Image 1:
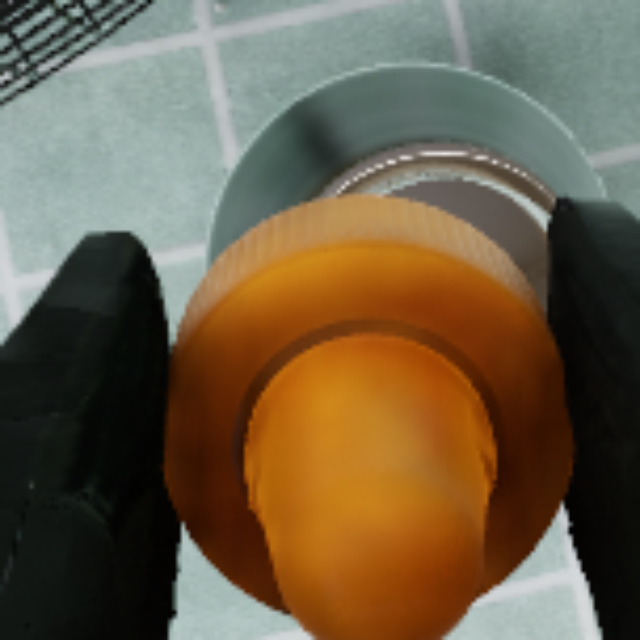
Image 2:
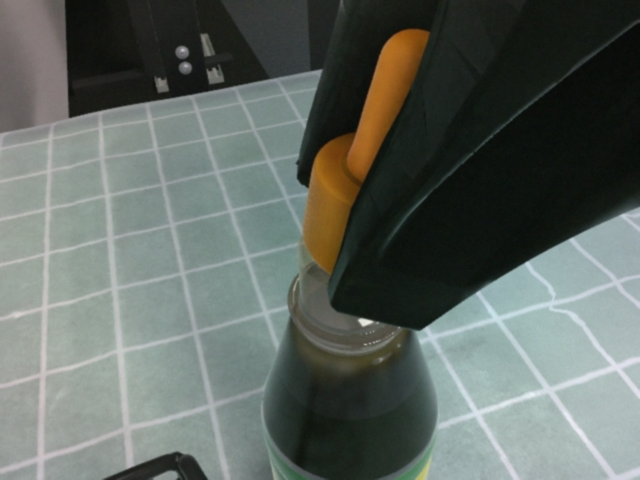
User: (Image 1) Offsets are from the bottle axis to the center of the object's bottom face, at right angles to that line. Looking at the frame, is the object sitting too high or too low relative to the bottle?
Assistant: Too low
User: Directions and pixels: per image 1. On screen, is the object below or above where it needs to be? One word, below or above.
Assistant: below
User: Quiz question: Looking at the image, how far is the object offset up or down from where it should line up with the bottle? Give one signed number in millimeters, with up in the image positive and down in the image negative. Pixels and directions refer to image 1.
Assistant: -4.2 mm
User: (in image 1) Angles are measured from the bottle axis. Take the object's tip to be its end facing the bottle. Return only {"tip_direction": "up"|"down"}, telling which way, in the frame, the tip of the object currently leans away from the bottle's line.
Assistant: {"tip_direction": "up"}
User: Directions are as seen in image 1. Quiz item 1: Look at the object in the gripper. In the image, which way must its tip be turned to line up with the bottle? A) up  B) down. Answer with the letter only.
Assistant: B
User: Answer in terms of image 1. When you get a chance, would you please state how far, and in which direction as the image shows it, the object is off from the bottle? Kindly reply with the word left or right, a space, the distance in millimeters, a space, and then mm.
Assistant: left 8.0 mm
